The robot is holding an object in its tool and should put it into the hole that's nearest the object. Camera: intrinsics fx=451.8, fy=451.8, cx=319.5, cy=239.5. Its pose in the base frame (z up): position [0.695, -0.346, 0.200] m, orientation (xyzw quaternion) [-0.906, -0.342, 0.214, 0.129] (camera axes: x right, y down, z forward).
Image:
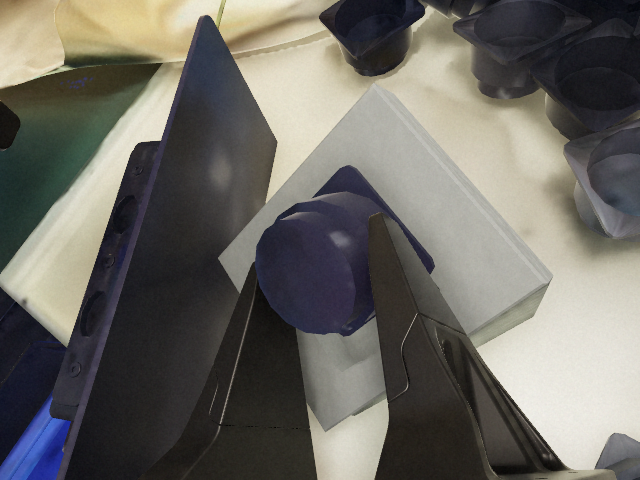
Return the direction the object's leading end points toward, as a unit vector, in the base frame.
[-0.19, 0.55, -0.81]
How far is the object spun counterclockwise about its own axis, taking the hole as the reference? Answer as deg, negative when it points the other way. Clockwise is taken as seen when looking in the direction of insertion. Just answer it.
-1
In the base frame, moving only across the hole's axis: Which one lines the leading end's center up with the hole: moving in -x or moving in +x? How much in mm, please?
+x, 3 mm
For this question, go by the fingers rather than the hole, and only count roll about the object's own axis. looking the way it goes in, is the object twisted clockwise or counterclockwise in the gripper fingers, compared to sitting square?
counterclockwise
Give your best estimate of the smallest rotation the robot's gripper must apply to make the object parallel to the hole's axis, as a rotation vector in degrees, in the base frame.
[-6, -6, -3]
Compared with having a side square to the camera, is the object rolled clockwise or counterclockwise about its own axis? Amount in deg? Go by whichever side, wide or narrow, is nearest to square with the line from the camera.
Counterclockwise, 12°
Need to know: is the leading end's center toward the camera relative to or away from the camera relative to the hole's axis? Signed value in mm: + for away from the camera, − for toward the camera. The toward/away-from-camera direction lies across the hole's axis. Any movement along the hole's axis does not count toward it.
-5
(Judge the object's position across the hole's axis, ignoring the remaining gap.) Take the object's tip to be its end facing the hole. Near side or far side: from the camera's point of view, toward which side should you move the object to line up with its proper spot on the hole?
Far side
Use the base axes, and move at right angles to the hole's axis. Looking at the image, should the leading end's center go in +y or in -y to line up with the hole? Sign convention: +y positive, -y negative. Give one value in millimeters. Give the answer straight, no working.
-9
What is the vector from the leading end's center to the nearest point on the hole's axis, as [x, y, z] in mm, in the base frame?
[3.3, -8.5, -4.9]
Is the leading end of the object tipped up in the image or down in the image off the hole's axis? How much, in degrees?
Up, 9°
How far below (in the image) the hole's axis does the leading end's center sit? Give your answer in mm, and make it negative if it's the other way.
-9
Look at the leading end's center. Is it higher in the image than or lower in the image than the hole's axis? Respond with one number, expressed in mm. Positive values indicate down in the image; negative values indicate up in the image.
-9
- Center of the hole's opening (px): (348, 281)
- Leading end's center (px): (348, 253)
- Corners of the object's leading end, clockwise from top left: (349, 160), (440, 267), (346, 338), (272, 242)
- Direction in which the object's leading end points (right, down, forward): [0.49, -0.20, 0.85]
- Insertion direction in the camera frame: [0.53, -0.06, 0.84]
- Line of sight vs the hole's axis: 30°
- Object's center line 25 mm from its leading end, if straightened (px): (305, 260)
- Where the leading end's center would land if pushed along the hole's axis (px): (354, 252)
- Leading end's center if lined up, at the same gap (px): (341, 283)
